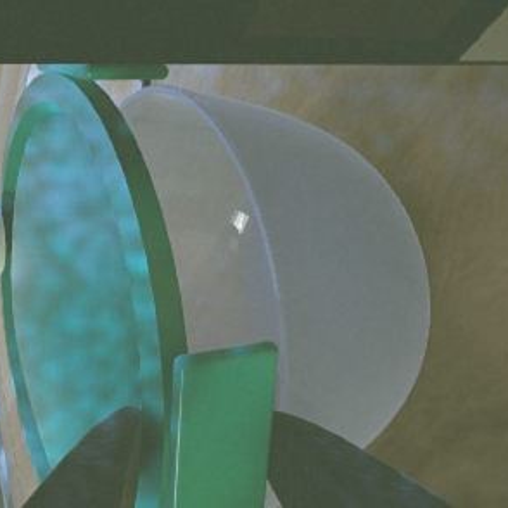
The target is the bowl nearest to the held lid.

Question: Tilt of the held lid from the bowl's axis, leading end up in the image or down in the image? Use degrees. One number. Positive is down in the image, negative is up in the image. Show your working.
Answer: Leading end at (127, 306)
30 mm back along its center line: (33, 319)
If it were straight, that would be at (33, 318)
The difference has a component of 0.8 px down in the image
At about 3.46 px/mm, that's 0.8 / 3.46 = 0.2 mm
Its tail end leans asin(0.2 / 30) = 0° that way
So: 0
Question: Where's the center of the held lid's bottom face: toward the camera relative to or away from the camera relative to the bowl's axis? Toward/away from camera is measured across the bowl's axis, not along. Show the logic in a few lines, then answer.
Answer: Leading end at (127, 306), bowl at (154, 300)
Gap along the axis ≈ 12.5 mm
Pushed straight on, it lands at (163, 301)
Its miss has a component of 9.3 px toward the camera
Scale that way ≈ 1.31 px/mm
Offset = 9.3 / 1.31 = 7.1 mm
So: Toward
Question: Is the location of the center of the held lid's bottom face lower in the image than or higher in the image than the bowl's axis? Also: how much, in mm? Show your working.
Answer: Leading end at (127, 306), bowl at (154, 300)
Gap along the axis ≈ 12.5 mm
Pushed straight on, it lands at (163, 301)
Its miss has a component of 2.7 px down in the image
Scale that way ≈ 3.17 px/mm
Offset = 2.7 / 3.17 = 0.9 mm
So: Lower, 0.9 mm
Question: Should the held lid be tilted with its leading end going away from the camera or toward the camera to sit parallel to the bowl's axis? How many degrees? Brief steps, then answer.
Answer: If it were straight, the held lid would be seen about 68° from end-on
It's seen about 67° from end-on
Its tail end leans 68 - 67 = 1° toward the camera, so its leading end points away from the camera
So: Toward, 1°
